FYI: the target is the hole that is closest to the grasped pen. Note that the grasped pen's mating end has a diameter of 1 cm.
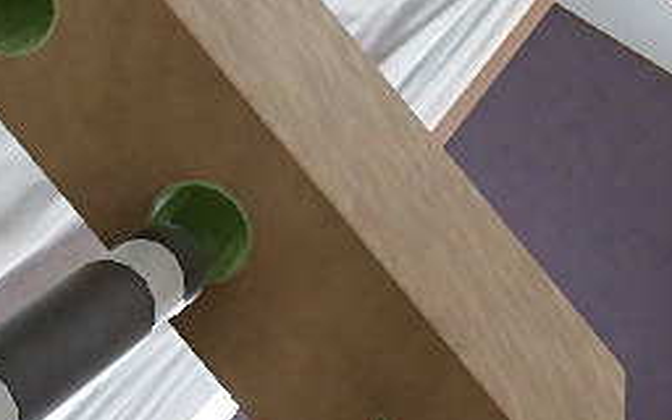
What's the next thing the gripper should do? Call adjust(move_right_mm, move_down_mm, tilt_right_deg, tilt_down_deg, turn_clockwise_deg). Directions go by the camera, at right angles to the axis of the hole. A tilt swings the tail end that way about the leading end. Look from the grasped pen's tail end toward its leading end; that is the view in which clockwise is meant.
adjust(2.7, -2.7, 3, 5, 0)
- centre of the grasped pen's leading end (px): [168, 262]
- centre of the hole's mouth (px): [198, 233]
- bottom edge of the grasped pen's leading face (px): [166, 305]
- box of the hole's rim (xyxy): [150, 185, 247, 280]
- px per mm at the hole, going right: 8.7
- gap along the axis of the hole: 3 mm
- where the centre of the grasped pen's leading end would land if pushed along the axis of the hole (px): [175, 253]
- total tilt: 5.9 degrees
